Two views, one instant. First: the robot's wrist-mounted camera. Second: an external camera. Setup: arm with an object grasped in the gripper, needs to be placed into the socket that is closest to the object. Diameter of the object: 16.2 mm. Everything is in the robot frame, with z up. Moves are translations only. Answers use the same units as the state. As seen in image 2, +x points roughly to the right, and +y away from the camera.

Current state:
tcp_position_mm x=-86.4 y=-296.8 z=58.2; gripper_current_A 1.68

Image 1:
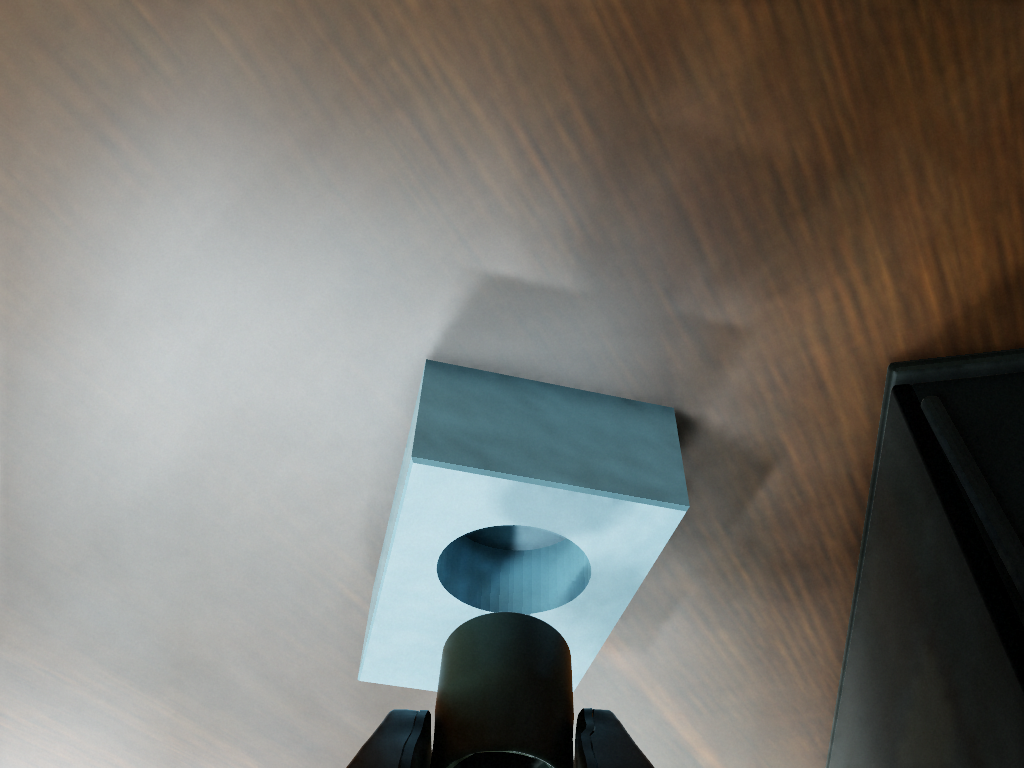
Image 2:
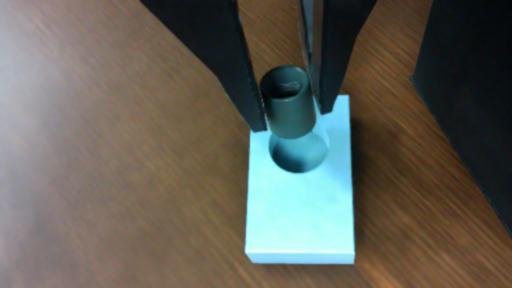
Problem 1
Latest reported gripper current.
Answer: 1.68 A
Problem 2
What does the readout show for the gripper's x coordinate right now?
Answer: -86.4
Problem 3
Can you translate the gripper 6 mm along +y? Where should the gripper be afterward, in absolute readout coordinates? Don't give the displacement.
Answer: x=-86.4 y=-290.8 z=58.2
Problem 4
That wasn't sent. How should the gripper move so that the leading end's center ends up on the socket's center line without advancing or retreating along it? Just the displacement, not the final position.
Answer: x=1.1 y=-2.3 z=0.0
